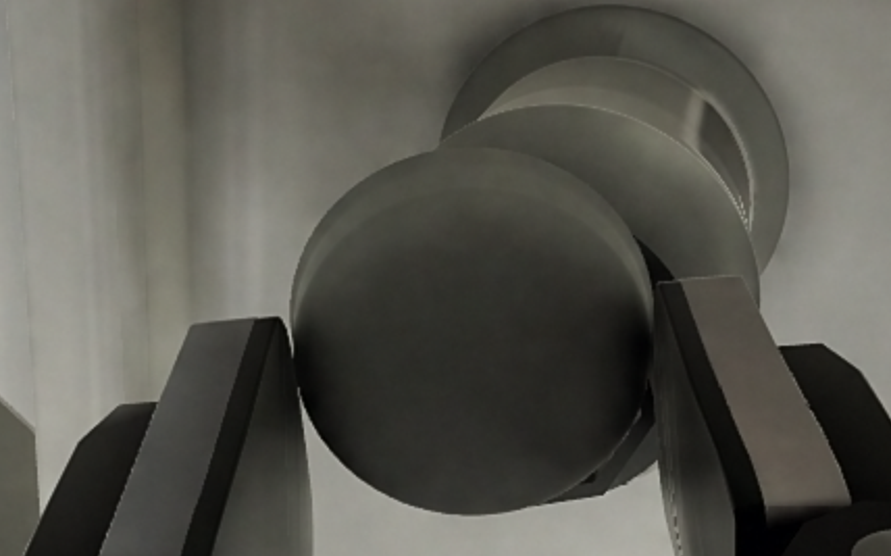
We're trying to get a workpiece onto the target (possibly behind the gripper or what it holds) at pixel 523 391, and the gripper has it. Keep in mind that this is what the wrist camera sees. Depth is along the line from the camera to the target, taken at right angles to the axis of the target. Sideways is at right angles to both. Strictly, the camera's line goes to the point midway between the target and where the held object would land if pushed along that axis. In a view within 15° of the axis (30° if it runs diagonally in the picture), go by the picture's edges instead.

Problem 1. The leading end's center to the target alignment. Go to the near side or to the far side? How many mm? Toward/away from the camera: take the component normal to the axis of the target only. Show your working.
Leading end at (472, 321), target at (523, 391)
Gap along the axis ≈ 6.1 mm
Pushed straight on, it lands at (486, 296)
Its miss has a component of 69.5 px to the near side
Scale that way ≈ 10.56 px/mm
Offset = 69.5 / 10.56 = 6.6 mm
Final answer: 6.6 mm to the far side
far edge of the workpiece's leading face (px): (405, 467)
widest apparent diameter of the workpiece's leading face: 363 px
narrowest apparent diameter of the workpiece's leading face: 329 px
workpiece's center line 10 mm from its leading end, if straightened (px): (446, 368)
